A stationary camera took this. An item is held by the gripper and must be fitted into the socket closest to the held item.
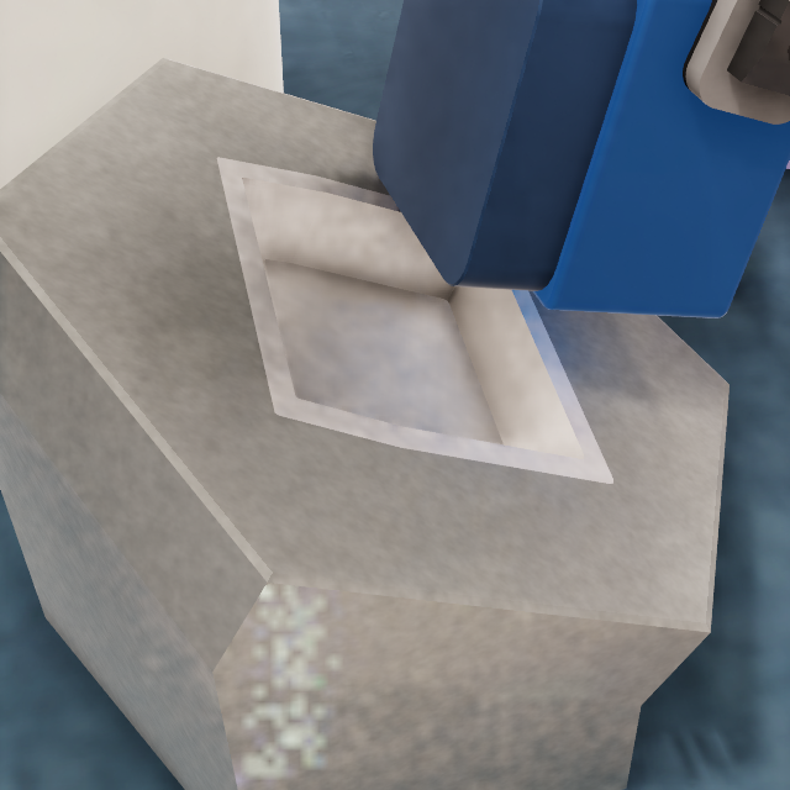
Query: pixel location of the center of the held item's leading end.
(534,236)

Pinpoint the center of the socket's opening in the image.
(406,309)

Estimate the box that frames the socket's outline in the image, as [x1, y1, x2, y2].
[239, 169, 586, 459]

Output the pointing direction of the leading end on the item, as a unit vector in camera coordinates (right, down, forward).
[-0.22, 0.83, 0.52]

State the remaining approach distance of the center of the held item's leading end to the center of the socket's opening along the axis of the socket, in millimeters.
12.0 mm

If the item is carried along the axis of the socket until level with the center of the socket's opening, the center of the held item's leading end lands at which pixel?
(506,280)

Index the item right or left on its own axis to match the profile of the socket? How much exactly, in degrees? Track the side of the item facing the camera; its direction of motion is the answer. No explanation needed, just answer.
0°

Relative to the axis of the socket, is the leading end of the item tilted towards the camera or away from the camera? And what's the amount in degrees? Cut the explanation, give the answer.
3° towards

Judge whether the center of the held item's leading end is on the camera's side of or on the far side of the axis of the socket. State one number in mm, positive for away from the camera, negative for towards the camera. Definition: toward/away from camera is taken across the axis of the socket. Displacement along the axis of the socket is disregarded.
31.1

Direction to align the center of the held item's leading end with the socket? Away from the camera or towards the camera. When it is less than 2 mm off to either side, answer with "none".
towards

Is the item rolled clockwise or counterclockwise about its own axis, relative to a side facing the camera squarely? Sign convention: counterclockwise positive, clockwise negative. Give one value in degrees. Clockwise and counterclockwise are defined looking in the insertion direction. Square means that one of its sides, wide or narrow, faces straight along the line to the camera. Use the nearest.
29

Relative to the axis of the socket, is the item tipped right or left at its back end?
left

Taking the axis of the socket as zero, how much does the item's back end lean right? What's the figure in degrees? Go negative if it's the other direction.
-14
